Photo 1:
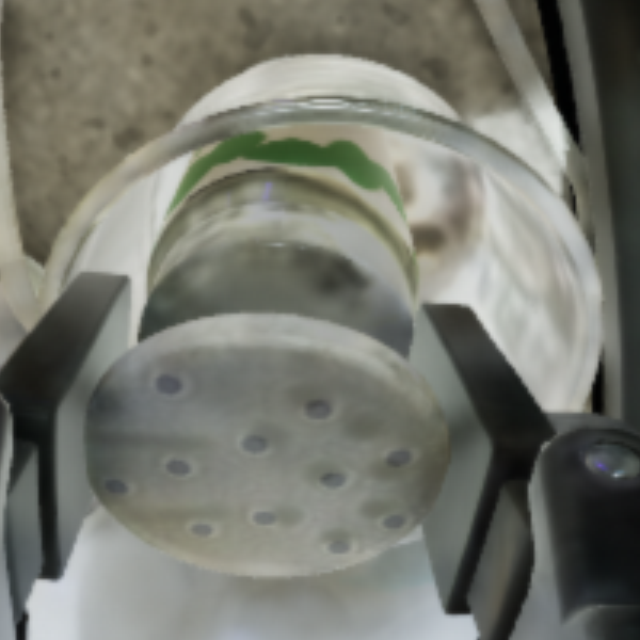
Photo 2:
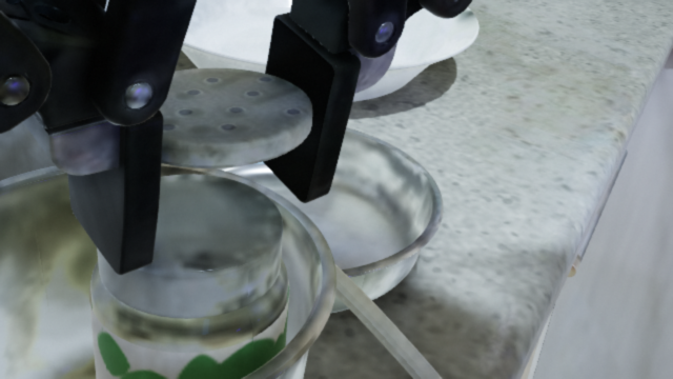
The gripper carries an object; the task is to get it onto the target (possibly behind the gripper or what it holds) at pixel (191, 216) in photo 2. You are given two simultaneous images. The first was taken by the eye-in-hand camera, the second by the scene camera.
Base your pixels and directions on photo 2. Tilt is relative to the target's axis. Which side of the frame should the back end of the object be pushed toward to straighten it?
Right

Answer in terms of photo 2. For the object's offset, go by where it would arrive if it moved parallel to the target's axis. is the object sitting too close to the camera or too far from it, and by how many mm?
too close to the camera, 6.6 mm

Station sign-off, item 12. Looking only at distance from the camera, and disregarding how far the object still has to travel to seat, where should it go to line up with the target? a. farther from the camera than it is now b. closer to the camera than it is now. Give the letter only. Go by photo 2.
a

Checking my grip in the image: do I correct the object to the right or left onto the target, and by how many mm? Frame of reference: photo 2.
Left, 4.6 mm

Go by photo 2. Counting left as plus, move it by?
4.6 mm
